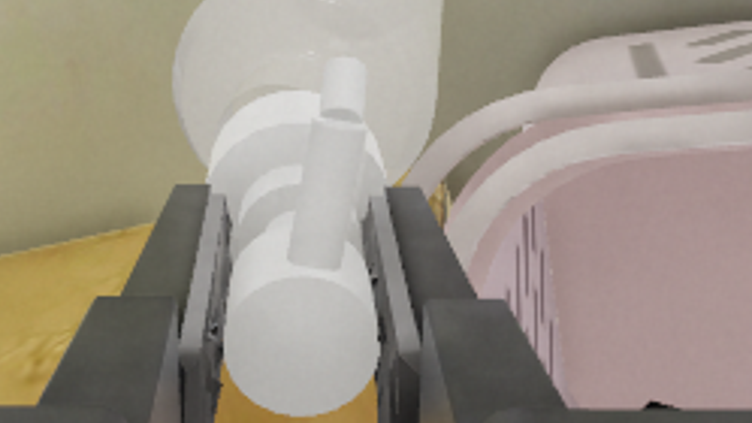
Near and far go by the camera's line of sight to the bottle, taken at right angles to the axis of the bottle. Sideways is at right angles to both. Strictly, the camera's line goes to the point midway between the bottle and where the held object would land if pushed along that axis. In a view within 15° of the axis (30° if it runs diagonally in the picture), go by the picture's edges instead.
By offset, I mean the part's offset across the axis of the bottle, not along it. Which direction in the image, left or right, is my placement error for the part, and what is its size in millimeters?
Right, 4.0 mm

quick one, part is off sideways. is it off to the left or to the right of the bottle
to the right

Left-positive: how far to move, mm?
4.0 mm

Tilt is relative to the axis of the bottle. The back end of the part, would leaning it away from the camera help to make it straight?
Yes

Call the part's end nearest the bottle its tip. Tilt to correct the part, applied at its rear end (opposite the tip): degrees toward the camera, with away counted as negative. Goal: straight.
-7°

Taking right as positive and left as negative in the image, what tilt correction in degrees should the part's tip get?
7°

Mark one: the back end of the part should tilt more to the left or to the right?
left

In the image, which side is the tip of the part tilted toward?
Left

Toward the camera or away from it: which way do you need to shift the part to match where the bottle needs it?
Toward
